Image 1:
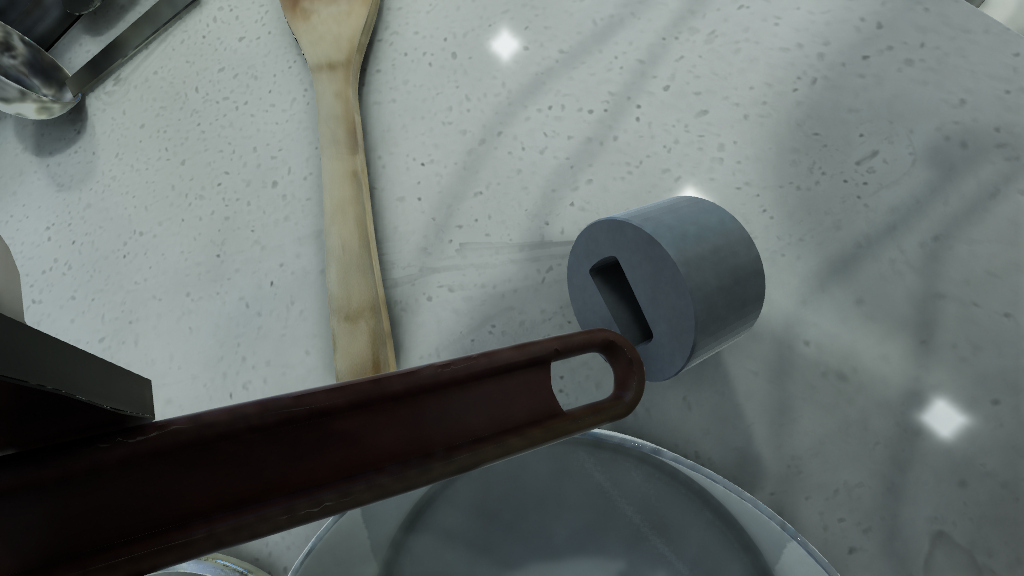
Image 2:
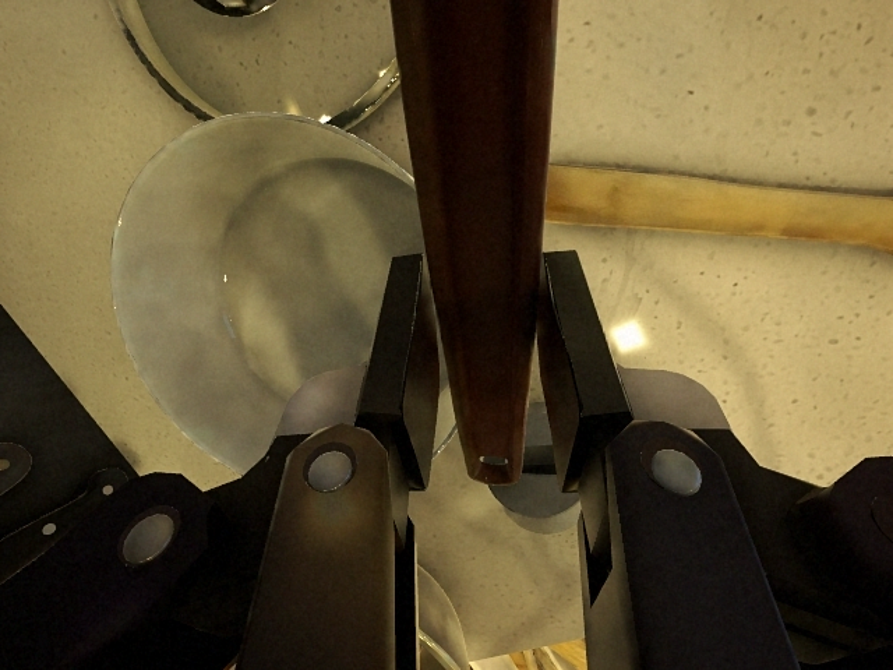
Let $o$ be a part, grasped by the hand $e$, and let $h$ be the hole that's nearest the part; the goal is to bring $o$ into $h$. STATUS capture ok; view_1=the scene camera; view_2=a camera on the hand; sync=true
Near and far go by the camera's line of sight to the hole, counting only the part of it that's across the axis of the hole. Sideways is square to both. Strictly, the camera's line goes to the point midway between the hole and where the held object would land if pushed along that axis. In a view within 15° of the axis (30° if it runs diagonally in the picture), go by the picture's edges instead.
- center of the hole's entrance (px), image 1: [621, 302]
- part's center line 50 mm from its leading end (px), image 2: [492, 421]
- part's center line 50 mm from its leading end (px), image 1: [423, 420]
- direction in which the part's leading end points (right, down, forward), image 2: [0.10, 0.61, 0.79]
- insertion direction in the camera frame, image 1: [0.82, -0.29, 0.48]
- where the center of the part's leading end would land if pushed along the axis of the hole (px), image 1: [678, 342]
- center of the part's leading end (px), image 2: [494, 477]

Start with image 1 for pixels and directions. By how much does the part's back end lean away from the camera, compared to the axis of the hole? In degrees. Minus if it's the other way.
0

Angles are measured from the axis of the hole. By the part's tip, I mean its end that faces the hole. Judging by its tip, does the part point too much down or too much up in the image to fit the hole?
down

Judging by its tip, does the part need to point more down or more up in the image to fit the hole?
up

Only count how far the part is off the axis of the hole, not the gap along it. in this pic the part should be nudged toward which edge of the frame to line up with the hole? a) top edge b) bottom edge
a

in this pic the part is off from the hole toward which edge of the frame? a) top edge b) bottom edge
b
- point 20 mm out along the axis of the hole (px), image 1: [564, 326]
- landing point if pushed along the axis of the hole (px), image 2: [501, 488]
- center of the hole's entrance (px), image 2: [535, 460]
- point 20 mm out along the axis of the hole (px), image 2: [530, 441]
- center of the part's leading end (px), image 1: [636, 364]

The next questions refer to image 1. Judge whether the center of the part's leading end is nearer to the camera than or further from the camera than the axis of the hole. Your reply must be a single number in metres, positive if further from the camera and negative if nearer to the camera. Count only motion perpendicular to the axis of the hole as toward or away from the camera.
-0.011

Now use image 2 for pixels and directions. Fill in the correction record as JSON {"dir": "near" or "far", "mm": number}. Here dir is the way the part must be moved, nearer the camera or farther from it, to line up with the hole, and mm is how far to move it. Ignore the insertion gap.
{"dir": "far", "mm": 5}
